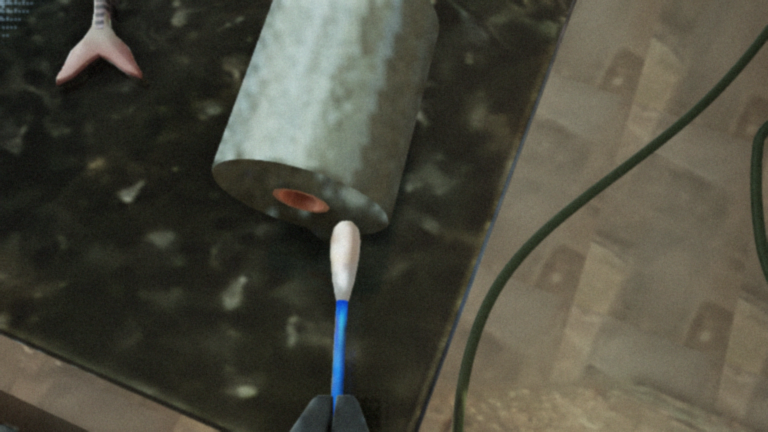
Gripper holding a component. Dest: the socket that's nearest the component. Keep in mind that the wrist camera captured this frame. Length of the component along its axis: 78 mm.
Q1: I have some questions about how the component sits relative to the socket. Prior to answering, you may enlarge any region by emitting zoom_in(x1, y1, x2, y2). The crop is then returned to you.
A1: zoom_in(250, 170, 460, 380)
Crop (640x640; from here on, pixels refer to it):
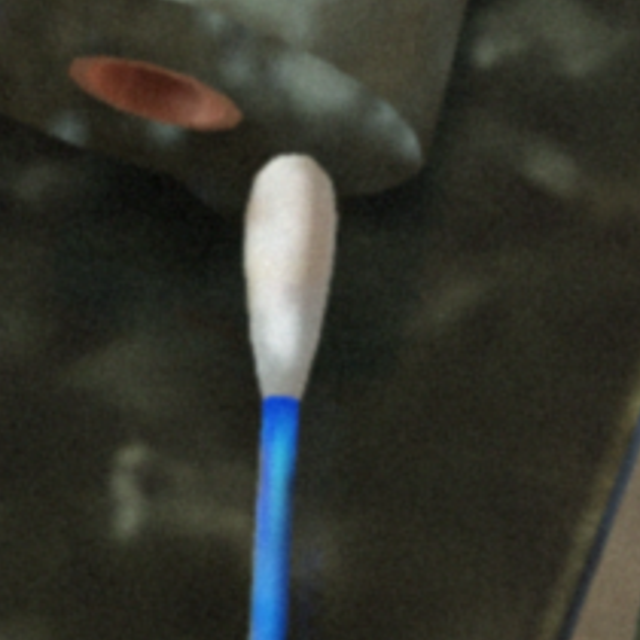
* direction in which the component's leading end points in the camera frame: [0.02, -0.92, 0.40]
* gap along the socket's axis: 3.0 mm
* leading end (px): (294, 158)
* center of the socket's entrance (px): (155, 94)

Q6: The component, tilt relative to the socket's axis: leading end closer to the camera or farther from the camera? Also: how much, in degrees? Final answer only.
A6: 7 degrees farther

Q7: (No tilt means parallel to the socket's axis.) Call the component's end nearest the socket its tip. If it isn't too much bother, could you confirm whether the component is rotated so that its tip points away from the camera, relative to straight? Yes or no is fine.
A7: Yes
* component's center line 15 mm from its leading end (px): (283, 376)

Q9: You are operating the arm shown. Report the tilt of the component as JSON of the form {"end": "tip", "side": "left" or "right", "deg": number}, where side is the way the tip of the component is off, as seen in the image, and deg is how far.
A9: {"end": "tip", "side": "left", "deg": 11}
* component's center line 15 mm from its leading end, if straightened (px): (233, 374)

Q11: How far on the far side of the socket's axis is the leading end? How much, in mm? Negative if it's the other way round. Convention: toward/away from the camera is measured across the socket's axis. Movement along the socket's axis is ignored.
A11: -4.8

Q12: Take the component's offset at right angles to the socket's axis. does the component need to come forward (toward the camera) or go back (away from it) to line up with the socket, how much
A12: back, 4.8 mm
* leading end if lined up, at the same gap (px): (142, 134)
